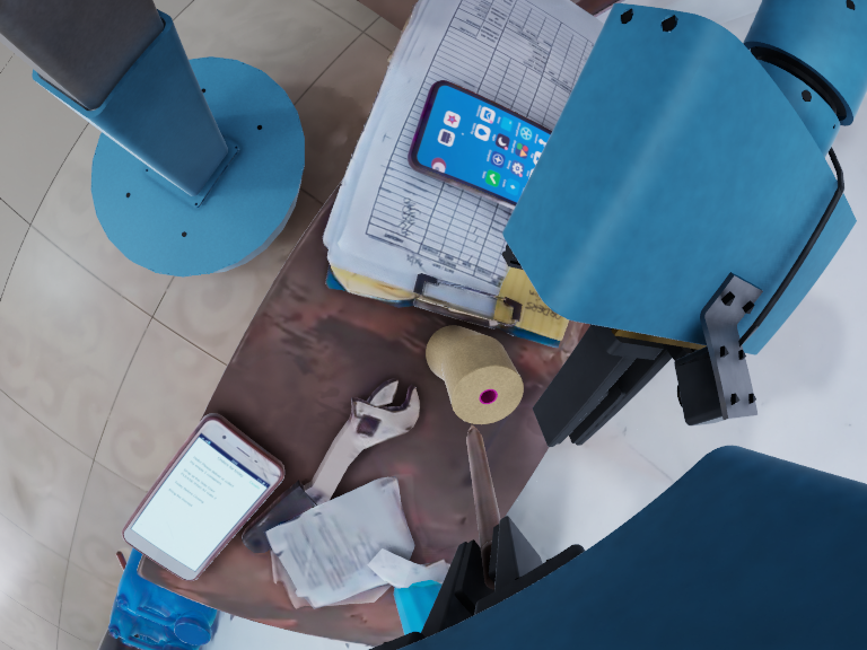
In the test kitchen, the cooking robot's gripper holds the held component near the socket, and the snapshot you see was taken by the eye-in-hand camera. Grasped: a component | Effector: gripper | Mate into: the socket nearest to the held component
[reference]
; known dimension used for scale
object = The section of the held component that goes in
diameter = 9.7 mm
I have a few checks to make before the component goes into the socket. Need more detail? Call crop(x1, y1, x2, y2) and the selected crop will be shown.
crop(390, 380, 510, 500)
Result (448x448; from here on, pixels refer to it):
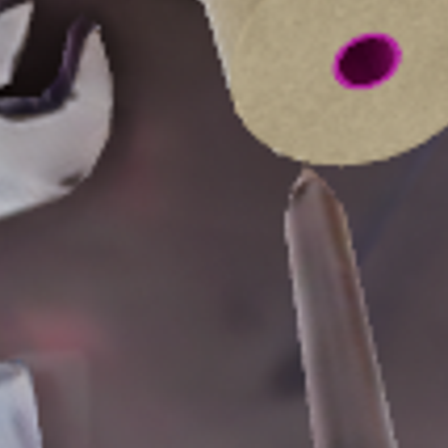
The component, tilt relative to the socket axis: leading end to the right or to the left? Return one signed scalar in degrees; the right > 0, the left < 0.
2
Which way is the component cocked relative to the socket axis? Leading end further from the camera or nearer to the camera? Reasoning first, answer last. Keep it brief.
If it were straight, the component would be seen about 44° from end-on
It's seen about 24° from end-on
Its back end leans 44 - 24 = 20° nearer to the camera, so its leading end points further from the camera
Final answer: Further
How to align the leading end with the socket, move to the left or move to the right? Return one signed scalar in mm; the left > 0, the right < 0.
-16.7
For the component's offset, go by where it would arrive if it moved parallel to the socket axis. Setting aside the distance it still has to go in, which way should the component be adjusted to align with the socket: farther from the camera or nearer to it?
Nearer
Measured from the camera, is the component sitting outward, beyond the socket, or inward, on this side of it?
Outward
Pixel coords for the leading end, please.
(306, 169)
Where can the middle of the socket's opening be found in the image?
(367, 61)
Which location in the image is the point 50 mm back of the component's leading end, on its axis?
(329, 304)
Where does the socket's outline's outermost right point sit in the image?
(394, 51)
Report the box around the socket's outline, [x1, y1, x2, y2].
[338, 38, 395, 85]
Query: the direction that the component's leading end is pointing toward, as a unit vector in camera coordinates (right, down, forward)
[0.02, -0.15, 0.99]
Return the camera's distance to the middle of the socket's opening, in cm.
26.5 cm
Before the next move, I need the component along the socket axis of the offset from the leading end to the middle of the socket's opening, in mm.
9.6 mm
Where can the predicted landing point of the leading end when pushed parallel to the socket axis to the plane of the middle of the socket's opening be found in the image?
(294, 134)
